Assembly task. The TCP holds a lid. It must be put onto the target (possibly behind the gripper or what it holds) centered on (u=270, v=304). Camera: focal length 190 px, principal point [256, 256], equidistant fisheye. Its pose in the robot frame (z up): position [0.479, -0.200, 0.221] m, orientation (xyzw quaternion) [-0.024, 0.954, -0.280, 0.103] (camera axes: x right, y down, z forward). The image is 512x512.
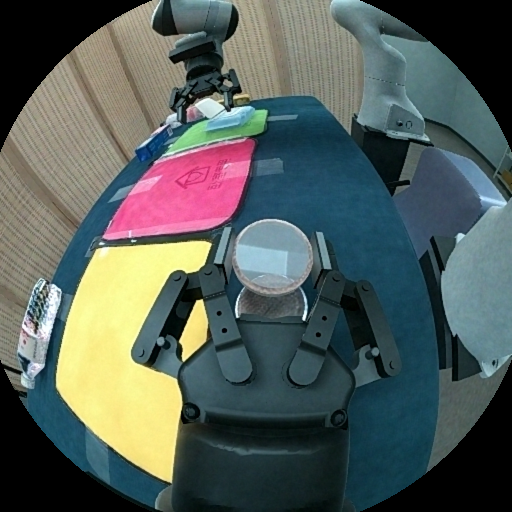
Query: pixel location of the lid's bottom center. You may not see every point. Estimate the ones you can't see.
[272, 258]
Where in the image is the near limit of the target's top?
[278, 338]
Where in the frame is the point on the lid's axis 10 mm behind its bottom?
[272, 252]
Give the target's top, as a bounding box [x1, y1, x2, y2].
[236, 274, 305, 339]
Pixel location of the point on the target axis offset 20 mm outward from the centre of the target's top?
[266, 295]
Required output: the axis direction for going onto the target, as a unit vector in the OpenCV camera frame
[0.18, 0.54, 0.82]
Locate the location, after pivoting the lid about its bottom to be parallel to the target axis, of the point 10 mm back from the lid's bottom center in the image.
[270, 250]
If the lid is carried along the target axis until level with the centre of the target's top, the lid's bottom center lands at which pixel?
[274, 269]
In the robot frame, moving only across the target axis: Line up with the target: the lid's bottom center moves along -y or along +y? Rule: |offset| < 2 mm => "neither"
+y
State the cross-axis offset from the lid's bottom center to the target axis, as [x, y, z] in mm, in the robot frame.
[1.3, 30.9, 0.0]
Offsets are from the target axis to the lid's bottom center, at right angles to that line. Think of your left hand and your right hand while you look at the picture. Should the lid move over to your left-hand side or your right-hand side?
It should move over to the left-hand side.
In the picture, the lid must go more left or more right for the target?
More left
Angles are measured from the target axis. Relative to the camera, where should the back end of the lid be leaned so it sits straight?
Away from the camera
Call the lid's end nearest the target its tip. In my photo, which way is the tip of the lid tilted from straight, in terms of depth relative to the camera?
Away from the camera
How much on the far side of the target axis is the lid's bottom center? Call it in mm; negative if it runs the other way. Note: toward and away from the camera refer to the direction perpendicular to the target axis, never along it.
+29.1
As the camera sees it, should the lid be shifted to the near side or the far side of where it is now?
the near side
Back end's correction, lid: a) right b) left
b
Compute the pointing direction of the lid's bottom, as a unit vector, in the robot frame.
[0.18, -0.14, -0.97]
